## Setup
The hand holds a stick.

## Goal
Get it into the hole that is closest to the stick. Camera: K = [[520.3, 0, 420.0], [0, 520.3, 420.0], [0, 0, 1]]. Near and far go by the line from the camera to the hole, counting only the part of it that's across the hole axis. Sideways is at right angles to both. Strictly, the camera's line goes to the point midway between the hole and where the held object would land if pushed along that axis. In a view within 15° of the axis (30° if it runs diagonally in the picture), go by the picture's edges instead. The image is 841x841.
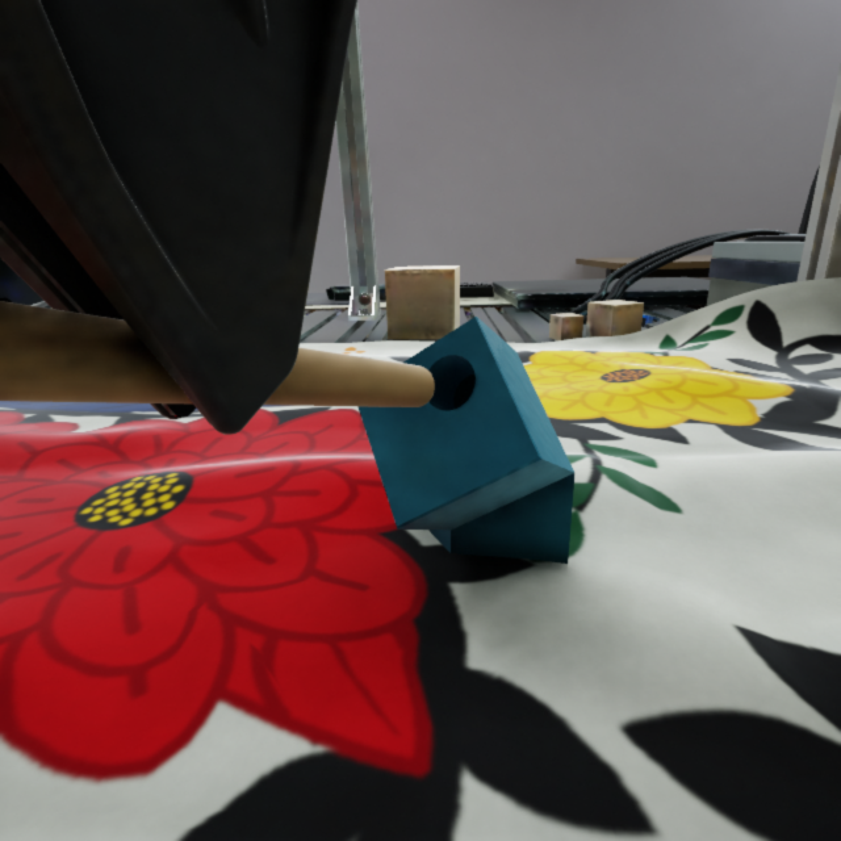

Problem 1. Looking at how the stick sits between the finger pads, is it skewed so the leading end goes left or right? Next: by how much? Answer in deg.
0 degrees
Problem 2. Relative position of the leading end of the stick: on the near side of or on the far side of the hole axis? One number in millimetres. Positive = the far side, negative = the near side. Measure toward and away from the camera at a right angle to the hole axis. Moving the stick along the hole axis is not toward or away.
-3
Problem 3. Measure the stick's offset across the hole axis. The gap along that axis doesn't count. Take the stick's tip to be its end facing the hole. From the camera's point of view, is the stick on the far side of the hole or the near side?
The near side
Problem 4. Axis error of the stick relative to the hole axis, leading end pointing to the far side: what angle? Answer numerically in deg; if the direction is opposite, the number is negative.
5
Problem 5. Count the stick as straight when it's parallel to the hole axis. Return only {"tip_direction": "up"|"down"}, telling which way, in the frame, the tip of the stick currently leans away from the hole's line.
{"tip_direction": "up"}
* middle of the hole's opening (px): [449, 382]
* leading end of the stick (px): [417, 386]
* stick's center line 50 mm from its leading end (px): [177, 366]
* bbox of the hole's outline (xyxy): [424, 355, 475, 410]
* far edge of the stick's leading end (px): [401, 378]
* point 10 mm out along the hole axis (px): [426, 370]
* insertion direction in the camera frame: [0.49, 0.19, 0.85]
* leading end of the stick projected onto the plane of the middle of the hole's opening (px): [453, 403]
